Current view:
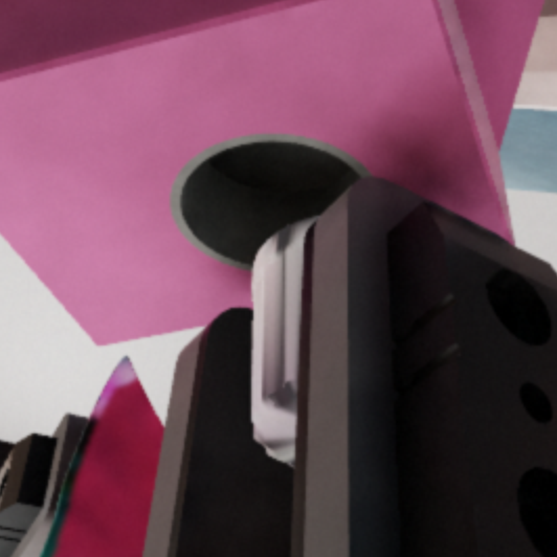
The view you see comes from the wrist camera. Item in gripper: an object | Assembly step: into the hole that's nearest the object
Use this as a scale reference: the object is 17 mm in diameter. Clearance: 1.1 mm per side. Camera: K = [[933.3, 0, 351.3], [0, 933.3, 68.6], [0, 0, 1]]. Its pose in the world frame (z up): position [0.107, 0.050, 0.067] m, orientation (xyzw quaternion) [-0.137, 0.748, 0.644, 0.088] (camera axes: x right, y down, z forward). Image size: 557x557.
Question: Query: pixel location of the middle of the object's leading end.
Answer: [336, 273]
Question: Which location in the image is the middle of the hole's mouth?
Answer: [276, 208]
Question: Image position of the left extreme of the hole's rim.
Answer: [180, 206]
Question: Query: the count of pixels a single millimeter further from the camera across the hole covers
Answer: 6.5
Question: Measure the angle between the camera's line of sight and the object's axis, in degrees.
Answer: 49 degrees
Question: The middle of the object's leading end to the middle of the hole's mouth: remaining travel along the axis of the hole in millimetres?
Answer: 3.4 mm
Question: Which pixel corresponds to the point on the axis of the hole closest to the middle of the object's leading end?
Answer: [275, 235]
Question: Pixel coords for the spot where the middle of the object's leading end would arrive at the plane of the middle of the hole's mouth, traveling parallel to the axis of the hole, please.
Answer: [336, 247]
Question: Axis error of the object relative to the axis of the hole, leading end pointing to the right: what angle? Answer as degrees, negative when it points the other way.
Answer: -1
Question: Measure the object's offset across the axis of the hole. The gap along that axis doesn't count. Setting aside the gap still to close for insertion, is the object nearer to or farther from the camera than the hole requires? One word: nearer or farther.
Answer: farther
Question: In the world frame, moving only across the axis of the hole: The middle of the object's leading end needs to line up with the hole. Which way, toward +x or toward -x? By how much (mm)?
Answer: +x, 7.3 mm
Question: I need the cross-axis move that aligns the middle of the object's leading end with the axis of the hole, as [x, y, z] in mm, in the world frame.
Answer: [7.3, -4.1, -1.9]
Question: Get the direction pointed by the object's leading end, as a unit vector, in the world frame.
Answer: [0.18, 0.72, -0.67]
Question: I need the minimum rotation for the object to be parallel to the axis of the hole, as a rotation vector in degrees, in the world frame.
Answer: [-5, 1, -1]
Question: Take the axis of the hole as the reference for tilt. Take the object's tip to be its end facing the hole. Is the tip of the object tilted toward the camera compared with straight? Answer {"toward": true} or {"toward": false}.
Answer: {"toward": false}
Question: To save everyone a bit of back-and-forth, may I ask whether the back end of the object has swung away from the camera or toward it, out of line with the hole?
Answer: Toward
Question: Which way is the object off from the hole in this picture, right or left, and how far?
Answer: Right, 6.2 mm
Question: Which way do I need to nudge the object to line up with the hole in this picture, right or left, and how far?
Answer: Left, 6.2 mm
